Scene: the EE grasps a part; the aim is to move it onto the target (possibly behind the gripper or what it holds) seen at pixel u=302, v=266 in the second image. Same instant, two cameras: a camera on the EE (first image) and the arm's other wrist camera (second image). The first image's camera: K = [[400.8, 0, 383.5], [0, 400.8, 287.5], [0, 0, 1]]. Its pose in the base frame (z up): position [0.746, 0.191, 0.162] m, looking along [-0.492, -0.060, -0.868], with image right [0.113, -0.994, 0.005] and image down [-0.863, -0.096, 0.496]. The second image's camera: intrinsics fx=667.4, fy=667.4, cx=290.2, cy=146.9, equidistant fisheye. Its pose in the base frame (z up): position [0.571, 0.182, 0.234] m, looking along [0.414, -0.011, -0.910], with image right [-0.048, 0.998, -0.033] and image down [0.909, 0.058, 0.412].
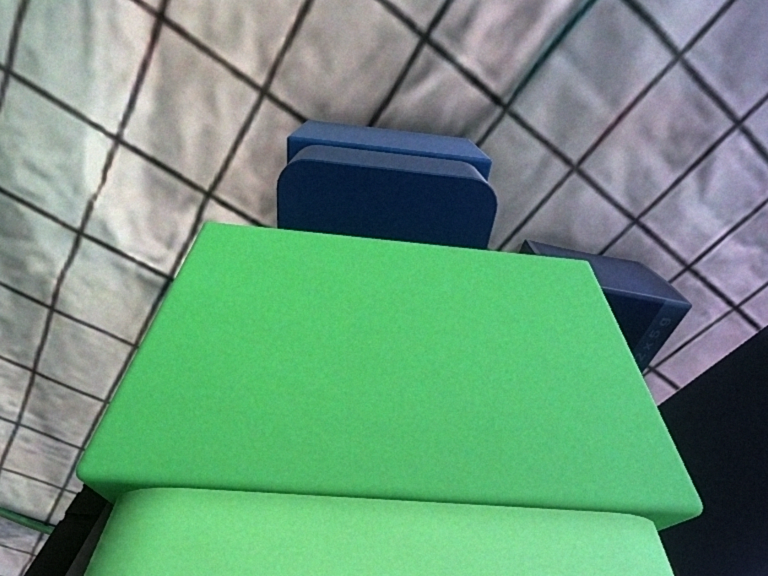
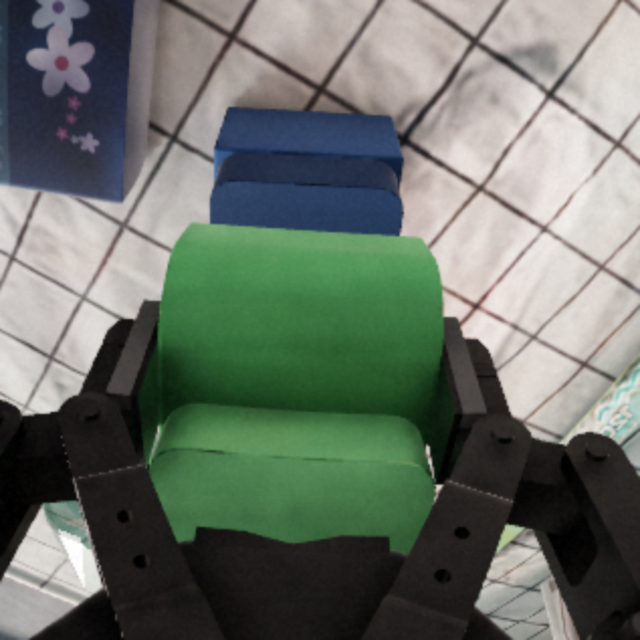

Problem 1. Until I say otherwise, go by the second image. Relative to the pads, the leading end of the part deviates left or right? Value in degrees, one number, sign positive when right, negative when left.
0

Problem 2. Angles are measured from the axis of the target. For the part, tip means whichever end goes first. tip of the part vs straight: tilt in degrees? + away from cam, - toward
+18°

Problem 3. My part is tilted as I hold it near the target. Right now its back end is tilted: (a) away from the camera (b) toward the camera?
b

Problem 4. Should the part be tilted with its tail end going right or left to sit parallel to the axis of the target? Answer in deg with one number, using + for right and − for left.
0

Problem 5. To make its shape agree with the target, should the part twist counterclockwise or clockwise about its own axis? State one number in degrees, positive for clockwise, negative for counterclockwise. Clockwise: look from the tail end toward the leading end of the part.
0

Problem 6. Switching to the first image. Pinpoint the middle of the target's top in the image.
[380, 270]

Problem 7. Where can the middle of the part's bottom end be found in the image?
[381, 349]

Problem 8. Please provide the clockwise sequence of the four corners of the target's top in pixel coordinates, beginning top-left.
[274, 153], [506, 180], [459, 358], [278, 343]

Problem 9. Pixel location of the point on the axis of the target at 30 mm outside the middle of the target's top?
[379, 330]

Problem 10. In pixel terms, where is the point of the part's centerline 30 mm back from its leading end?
[376, 501]

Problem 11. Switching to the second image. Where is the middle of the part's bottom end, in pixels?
[298, 339]

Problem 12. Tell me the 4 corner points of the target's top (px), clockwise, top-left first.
[208, 177], [408, 188], [384, 341], [210, 331]

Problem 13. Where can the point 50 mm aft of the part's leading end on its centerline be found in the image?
[295, 433]

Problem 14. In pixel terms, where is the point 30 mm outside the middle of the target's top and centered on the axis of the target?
[300, 326]

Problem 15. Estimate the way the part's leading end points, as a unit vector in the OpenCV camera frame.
[0.03, -0.12, 0.99]

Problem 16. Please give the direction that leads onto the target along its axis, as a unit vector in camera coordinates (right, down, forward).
[0.03, -0.41, 0.91]

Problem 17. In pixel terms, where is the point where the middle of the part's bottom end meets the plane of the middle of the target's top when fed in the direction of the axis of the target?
[301, 265]

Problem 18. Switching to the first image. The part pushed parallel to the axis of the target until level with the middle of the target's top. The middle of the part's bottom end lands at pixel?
[381, 272]

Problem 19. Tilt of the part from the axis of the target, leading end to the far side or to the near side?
near side

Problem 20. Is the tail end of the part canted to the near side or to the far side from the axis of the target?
far side

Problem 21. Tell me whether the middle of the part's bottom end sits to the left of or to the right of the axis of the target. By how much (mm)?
0 mm

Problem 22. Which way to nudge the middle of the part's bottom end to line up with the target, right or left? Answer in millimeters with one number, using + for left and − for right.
0
